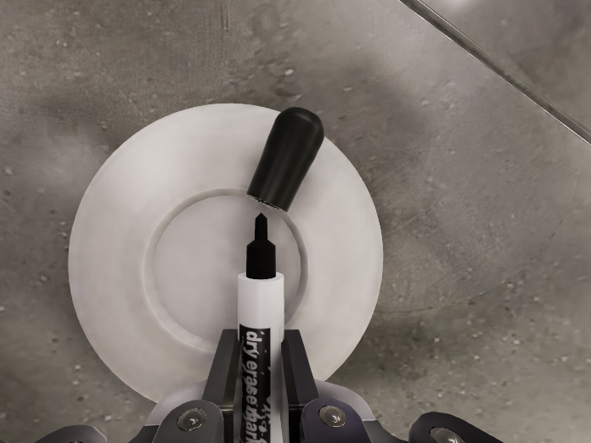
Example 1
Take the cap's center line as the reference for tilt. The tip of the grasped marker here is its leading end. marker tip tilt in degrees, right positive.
-24

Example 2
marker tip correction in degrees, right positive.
24

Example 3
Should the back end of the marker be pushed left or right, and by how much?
Left, 24°
